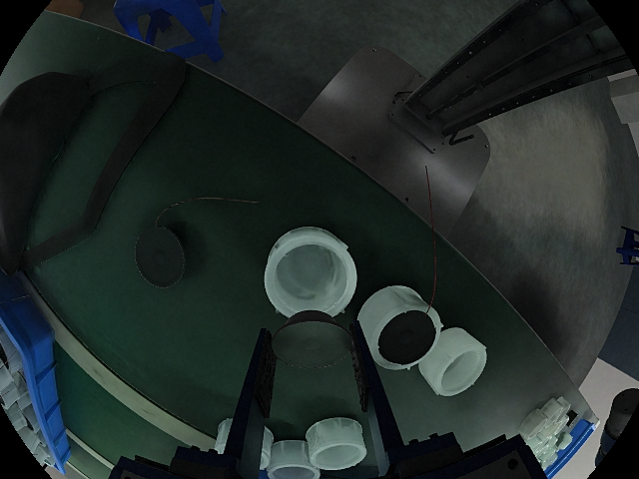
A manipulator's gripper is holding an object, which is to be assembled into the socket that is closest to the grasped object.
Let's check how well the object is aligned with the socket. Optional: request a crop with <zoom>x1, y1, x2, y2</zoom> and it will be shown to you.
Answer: <zoom>200, 210, 400, 410</zoom>
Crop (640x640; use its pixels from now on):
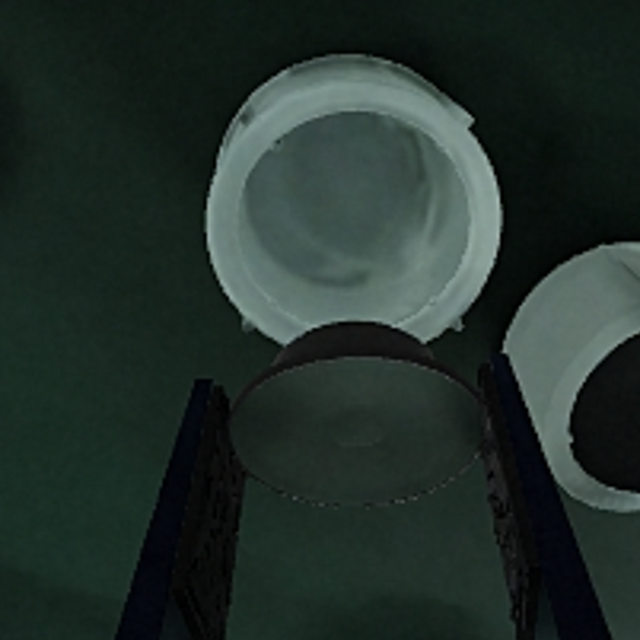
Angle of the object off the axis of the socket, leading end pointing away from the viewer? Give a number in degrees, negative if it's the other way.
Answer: -21
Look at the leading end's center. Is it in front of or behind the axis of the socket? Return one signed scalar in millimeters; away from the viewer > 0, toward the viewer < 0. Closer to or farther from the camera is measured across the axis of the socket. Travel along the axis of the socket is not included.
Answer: +30.0
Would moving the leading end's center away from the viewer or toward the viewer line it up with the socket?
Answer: Toward
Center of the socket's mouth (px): (355, 228)
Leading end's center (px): (354, 369)
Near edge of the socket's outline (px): (340, 111)
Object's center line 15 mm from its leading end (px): (356, 423)
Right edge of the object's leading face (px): (432, 361)
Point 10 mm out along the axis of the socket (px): (358, 243)
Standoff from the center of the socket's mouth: 5.2 mm
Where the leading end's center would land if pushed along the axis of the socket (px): (353, 358)
